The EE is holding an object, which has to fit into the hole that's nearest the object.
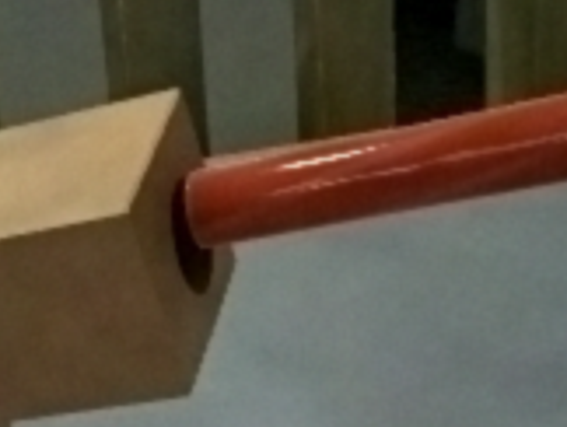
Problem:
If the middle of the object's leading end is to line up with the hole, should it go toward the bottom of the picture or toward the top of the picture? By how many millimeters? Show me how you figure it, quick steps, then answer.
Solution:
Leading end at (196, 210), hole at (192, 236)
Gap along the axis ≈ 1.8 mm
Pushed straight in, it lands at (181, 213)
Its miss has a component of 24.4 px toward the top of the picture
Scale that way ≈ 8.99 px/mm
Offset = 24.4 / 8.99 = 2.7 mm
Answer: 2.7 mm down
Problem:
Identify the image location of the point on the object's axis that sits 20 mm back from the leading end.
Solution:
(377, 175)
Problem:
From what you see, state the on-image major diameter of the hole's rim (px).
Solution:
119
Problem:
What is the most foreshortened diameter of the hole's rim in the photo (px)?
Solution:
38
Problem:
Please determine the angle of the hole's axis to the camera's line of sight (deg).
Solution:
72
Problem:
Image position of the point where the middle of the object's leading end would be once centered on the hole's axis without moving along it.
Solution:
(207, 233)
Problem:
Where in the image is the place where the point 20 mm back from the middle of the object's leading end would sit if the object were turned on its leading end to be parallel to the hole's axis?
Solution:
(376, 174)
